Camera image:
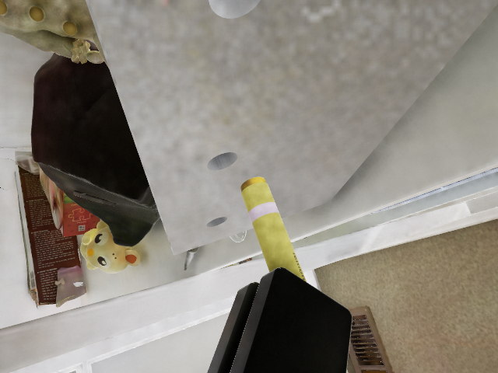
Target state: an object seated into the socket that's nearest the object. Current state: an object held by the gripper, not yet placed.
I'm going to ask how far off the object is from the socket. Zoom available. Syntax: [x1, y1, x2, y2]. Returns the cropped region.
[150, 80, 350, 280]
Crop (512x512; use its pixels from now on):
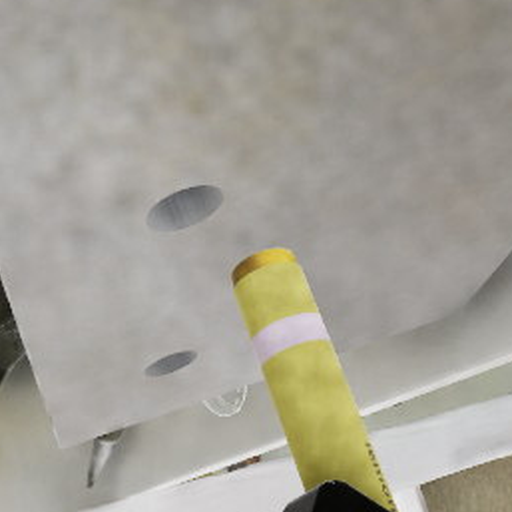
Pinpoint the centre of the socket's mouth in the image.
(185, 209)
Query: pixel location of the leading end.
(261, 264)
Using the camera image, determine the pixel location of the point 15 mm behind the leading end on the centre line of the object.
(308, 389)
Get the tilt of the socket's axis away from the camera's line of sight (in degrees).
64
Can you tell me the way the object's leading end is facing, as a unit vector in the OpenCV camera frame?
[-0.32, -0.86, 0.39]
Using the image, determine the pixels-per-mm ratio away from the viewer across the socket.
3.9
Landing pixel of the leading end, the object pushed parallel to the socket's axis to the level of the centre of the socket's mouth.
(230, 191)
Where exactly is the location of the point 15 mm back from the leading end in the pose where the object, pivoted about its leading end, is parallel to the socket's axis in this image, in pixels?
(314, 389)
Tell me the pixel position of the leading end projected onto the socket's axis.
(214, 282)
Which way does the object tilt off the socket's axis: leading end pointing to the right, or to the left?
Right
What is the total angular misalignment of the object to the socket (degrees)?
3
